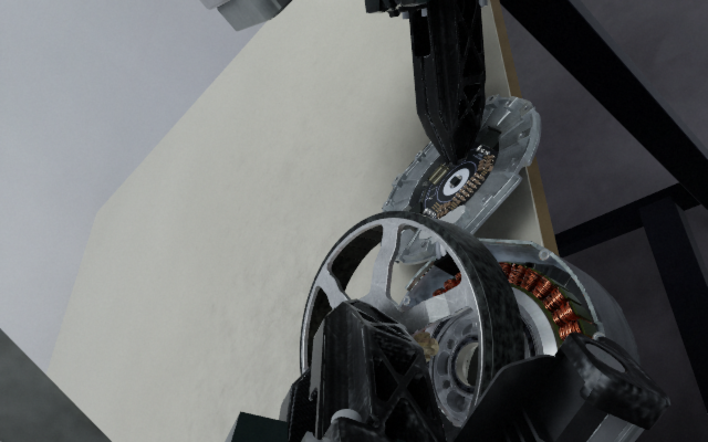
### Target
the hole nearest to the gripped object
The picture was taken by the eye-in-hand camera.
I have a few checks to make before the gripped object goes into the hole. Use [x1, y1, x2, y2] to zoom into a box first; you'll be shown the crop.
[390, 300, 510, 420]
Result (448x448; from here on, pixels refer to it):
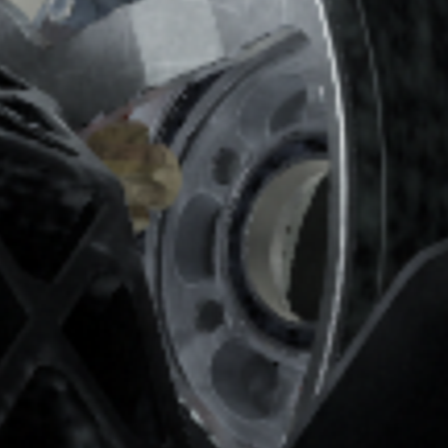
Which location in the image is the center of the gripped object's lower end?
(156, 176)
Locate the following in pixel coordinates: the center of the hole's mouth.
(309, 239)
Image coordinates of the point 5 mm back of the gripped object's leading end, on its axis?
(119, 175)
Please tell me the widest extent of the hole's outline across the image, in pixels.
162 px
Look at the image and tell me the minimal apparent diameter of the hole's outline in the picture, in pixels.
129 px
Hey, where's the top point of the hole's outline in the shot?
(331, 162)
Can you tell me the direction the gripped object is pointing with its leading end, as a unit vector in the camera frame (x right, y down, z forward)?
[0.76, 0.18, 0.63]
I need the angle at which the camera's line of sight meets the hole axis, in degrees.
39 degrees
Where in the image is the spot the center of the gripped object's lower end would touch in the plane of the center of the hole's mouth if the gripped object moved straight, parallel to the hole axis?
(264, 213)
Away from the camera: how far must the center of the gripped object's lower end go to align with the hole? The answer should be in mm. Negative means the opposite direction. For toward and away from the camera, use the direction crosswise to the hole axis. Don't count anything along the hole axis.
-6.0
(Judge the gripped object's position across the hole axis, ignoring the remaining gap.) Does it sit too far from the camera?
Yes.
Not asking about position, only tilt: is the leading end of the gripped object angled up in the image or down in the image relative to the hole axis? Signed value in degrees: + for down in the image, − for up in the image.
-11
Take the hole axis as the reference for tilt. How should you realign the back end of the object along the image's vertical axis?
Tilt it up
